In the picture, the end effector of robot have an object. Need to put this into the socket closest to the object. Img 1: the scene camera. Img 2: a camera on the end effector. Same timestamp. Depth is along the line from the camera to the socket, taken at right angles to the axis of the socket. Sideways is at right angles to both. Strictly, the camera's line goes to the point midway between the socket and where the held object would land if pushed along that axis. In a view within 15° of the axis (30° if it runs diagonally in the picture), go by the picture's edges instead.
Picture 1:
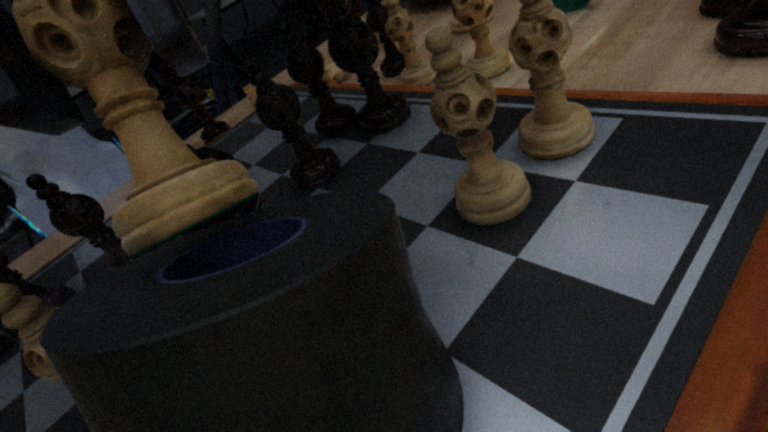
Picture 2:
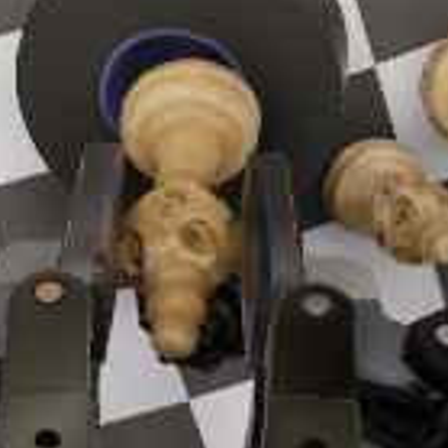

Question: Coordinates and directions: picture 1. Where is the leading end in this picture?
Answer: (199,224)

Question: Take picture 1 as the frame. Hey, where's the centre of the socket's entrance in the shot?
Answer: (235,245)

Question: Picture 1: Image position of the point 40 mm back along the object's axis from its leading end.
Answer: (92,47)

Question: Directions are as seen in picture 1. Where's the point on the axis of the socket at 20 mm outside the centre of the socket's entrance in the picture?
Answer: (200,159)

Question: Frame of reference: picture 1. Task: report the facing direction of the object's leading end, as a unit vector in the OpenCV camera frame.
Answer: [0.44, 0.88, 0.19]

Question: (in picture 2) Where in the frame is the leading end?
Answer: (190,114)

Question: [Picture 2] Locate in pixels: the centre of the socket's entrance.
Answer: (173,98)

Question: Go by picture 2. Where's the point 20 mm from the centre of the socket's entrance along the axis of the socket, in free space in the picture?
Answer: (153,140)

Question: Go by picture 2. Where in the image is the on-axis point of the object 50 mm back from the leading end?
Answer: (181,275)

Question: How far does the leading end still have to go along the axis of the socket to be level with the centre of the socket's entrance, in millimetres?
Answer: 7.0 mm

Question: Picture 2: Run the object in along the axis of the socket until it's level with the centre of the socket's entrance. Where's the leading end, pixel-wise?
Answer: (196,100)

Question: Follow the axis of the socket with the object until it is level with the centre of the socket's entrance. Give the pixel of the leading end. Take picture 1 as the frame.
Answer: (212,254)

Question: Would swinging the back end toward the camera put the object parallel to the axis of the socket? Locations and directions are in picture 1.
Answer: Yes

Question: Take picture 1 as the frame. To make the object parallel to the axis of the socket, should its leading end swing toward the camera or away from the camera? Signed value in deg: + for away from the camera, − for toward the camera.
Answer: 9

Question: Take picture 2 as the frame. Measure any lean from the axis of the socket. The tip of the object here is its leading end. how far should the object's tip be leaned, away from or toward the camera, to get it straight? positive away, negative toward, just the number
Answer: +4°

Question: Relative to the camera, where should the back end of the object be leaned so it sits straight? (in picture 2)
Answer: Toward the camera
